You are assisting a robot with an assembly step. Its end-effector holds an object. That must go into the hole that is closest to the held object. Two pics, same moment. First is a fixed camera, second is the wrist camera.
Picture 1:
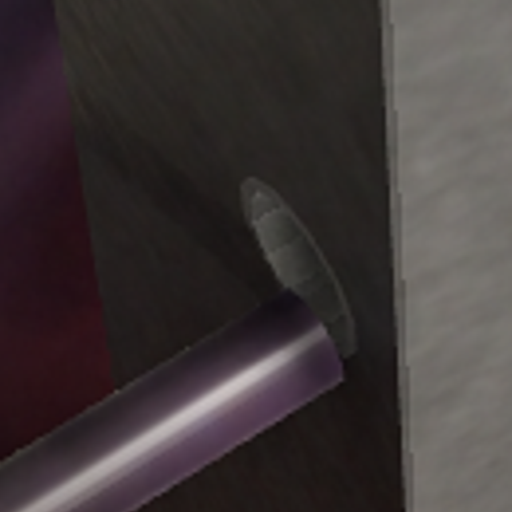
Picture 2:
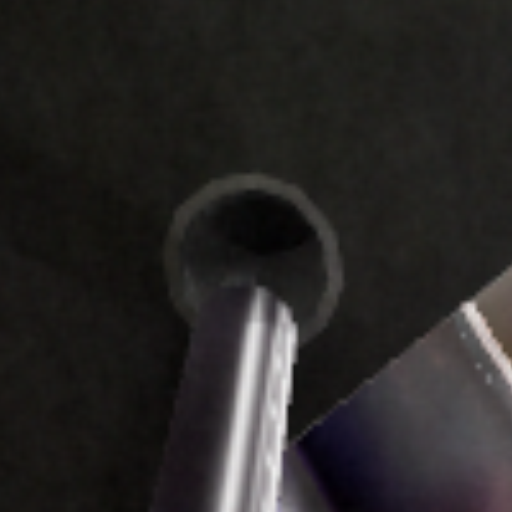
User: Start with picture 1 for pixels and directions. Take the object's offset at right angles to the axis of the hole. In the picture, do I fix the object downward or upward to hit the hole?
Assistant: Fix it upward in the picture.
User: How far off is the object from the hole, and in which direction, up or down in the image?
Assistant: 4.7 mm down
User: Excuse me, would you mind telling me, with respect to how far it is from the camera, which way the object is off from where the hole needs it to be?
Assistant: Too far from the camera
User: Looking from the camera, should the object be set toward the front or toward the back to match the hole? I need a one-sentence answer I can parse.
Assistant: It should be set toward the front.
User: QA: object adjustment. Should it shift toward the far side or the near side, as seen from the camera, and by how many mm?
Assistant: Near side, 1.4 mm
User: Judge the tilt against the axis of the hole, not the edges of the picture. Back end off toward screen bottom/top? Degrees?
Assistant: Toward screen bottom, 3°
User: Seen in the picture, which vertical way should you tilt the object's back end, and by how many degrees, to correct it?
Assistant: Up, 3°
